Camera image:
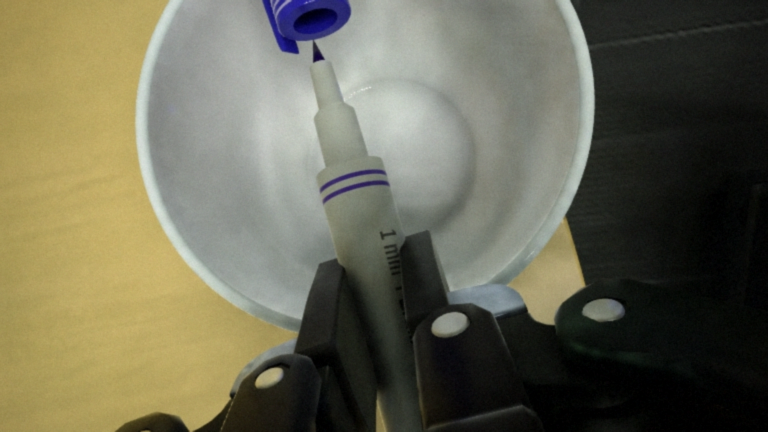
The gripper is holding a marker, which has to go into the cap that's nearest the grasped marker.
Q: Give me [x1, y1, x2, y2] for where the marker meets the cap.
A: [210, 0, 390, 180]
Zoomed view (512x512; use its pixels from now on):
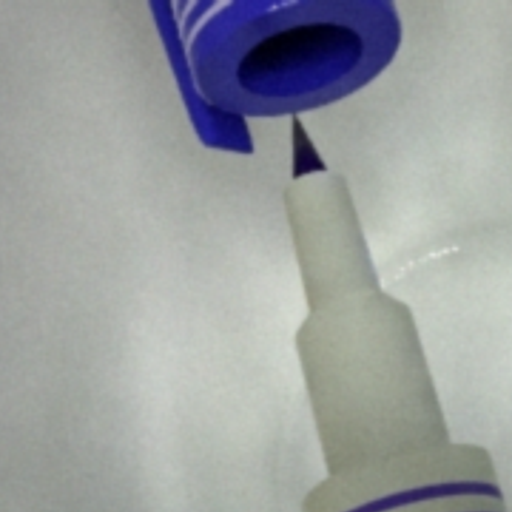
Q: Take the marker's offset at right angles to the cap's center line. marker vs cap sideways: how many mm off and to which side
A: 1.8 mm, left
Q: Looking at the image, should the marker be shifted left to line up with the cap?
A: No
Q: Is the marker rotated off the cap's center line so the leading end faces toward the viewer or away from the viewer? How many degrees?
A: away, 6 degrees
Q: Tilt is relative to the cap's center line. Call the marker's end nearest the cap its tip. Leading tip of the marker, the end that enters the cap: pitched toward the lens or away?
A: Away
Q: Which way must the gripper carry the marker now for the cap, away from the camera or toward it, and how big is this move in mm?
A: Toward the camera, 1.8 mm.
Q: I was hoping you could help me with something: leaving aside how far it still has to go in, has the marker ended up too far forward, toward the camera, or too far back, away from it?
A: back
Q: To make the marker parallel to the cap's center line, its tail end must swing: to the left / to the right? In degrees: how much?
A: right, 1 degree
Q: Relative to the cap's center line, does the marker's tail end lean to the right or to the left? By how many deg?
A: left, 1 degree
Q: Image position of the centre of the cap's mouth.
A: [300, 61]
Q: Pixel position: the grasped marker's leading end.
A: [291, 107]
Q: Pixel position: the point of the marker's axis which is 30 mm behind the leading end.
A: [382, 427]
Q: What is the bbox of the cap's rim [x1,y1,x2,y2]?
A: [236, 23, 363, 96]
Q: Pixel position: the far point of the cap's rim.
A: [309, 91]
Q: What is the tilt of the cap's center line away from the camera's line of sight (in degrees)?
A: 62 degrees
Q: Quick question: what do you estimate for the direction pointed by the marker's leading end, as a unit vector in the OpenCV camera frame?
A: [-0.27, -0.94, 0.20]
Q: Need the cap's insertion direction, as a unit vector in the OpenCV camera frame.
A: [-0.29, -0.95, 0.09]
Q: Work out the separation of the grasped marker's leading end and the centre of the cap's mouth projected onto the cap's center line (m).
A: 0.0028 m
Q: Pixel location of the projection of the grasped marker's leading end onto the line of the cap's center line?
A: [309, 91]
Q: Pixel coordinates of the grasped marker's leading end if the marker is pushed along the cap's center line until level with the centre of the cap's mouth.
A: [282, 77]
